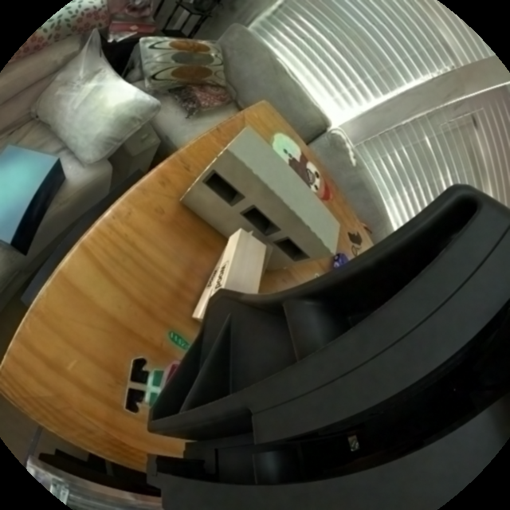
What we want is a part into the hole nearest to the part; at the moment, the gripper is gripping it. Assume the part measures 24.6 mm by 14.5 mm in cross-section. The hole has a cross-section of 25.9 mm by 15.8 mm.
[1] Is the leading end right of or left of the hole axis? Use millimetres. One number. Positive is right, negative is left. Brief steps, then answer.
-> Leading end at (248, 241), hole at (260, 221)
Gap along the axis ≈ 21.2 mm
Pushed straight in, it lands at (258, 220)
Its miss has a component of 2.4 px left
Scale that way ≈ 1.27 px/mm
Offset = 2.4 / 1.27 = 1.9 mm
Answer: -1.9
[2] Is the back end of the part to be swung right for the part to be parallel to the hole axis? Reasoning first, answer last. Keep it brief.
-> Leading end at (248, 241)
30 mm back along its center line: (239, 274)
If it were straight, that would be at (232, 275)
The difference has a component of 6.5 px right
At about 1.51 px/mm, that's 6.5 / 1.51 = 4.3 mm
Its back end leans asin(4.3 / 30) = 8° that way, so its leading end points left
Answer: No
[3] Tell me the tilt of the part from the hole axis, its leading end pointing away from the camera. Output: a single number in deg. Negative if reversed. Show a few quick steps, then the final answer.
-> If it were straight, the part would be seen about 58° from end-on
It's seen about 49° from end-on
Its back end leans 58 - 49 = 9° toward the camera, so its leading end points away from the camera
Answer: 9
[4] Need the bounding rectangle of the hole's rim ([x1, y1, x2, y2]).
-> [242, 207, 278, 234]
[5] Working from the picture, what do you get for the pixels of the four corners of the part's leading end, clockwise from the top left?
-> (229, 236), (241, 227), (267, 245), (254, 253)
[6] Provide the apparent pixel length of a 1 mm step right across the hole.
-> 1.3
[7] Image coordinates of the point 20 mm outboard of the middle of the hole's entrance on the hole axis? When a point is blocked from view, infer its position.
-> (251, 240)
